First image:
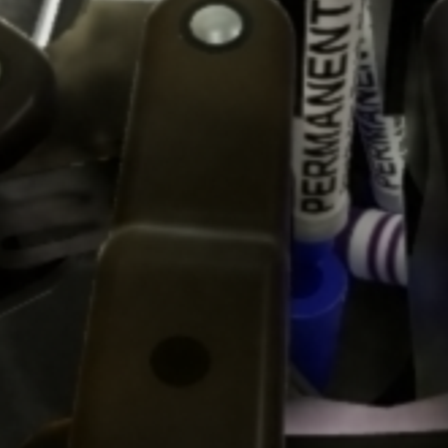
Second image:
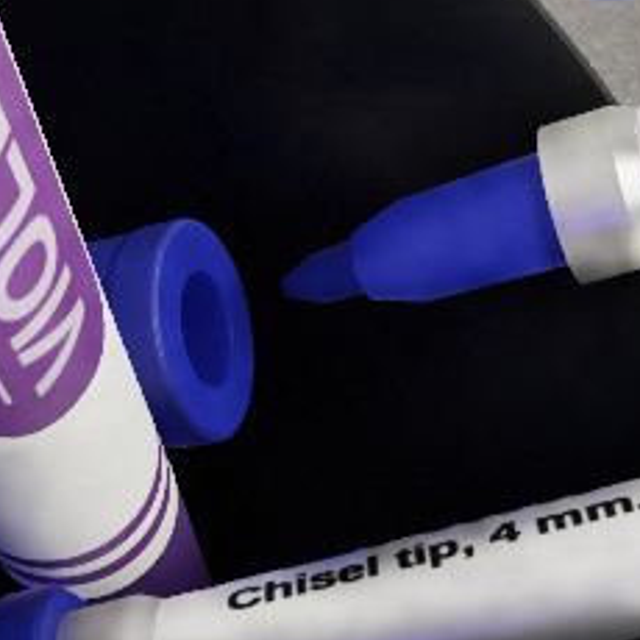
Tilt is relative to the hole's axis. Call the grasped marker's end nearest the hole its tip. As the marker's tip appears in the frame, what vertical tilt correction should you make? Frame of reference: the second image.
Tip tilted up

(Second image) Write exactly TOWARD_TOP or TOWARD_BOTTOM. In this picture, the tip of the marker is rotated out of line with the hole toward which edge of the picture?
TOWARD_BOTTOM

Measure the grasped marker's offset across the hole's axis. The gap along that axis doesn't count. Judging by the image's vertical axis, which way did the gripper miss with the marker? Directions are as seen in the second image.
Up

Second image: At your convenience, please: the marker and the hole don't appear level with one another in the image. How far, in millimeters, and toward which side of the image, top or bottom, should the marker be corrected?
Toward the bottom, 2 mm

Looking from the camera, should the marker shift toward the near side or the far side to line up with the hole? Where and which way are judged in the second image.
Far side

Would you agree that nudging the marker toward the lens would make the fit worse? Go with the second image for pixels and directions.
Yes
